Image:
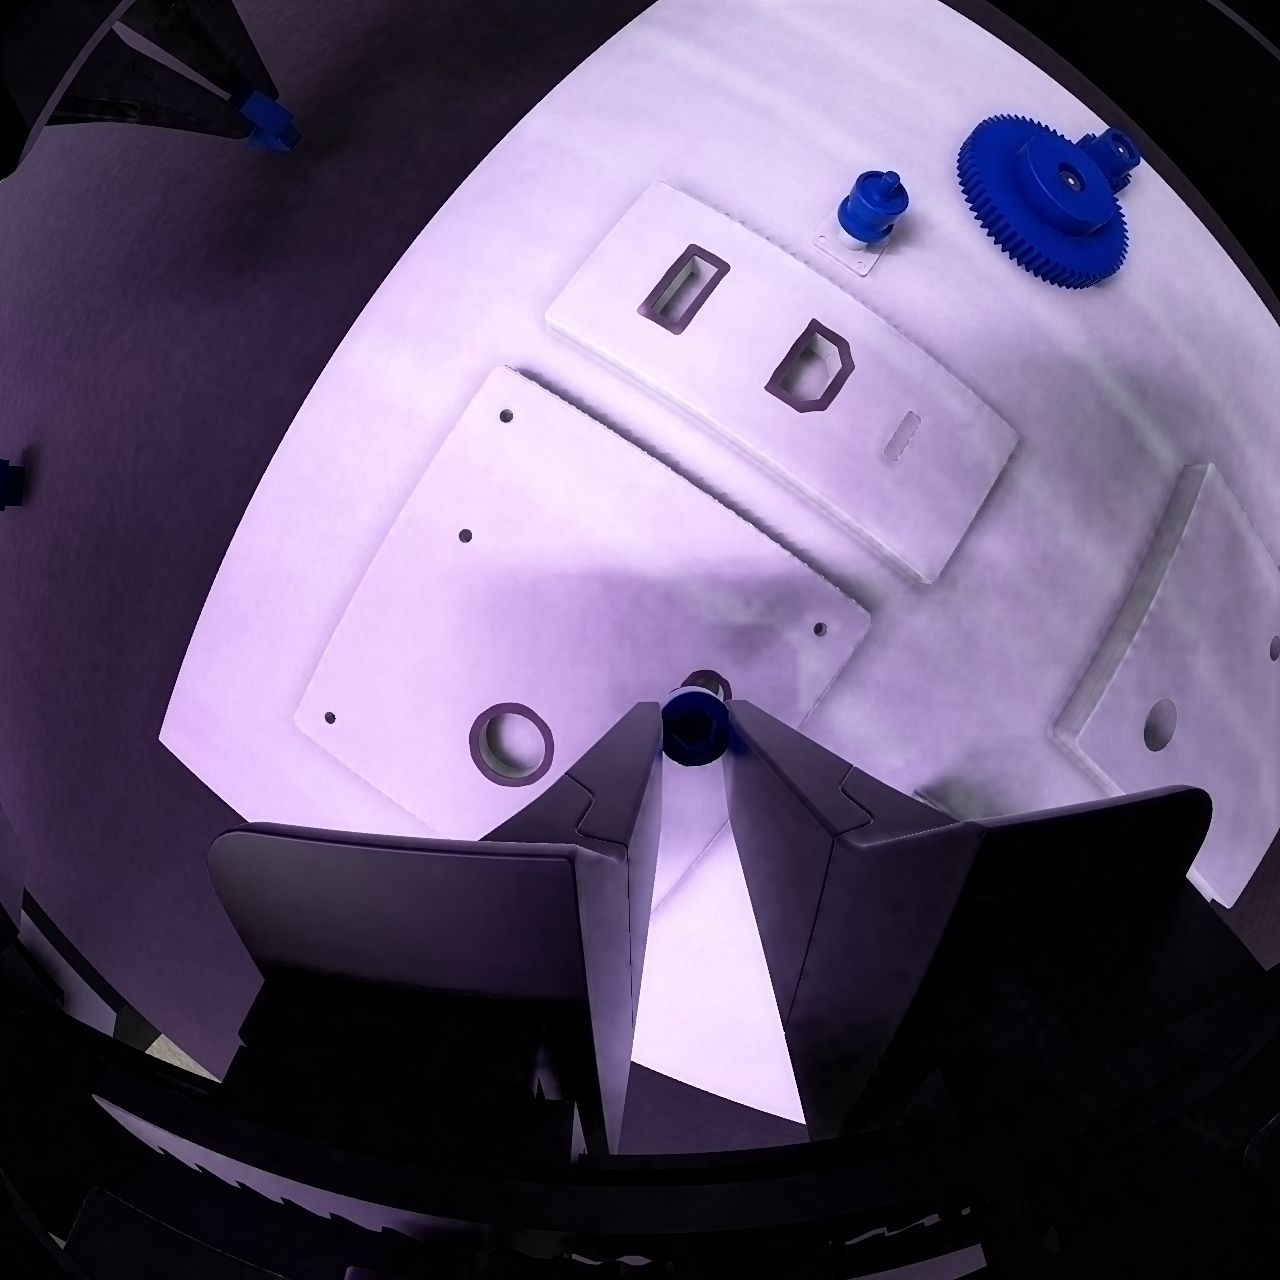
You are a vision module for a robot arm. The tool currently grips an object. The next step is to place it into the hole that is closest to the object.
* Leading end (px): [683, 706]
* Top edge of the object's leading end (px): [683, 686]
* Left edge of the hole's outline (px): [686, 696]
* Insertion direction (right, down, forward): [0.02, -0.14, 0.99]
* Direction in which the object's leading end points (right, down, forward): [0.00, -0.03, 1.00]

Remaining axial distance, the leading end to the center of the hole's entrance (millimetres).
Can't tell exactly when looking along the axis: roughly 9 to 25 mm. A look from the side would help.
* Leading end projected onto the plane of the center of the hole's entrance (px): [679, 690]
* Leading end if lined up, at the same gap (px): [711, 713]

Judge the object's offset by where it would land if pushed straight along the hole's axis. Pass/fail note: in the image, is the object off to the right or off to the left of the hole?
Off to the left

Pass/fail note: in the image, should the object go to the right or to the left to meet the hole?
To the right

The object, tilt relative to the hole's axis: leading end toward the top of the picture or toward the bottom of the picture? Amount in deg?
Down, 6 degrees

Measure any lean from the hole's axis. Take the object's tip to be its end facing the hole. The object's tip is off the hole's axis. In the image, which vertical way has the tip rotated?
Down

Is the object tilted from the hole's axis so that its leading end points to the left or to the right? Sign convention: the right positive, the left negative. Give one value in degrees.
-1

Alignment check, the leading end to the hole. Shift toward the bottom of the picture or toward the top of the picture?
Down
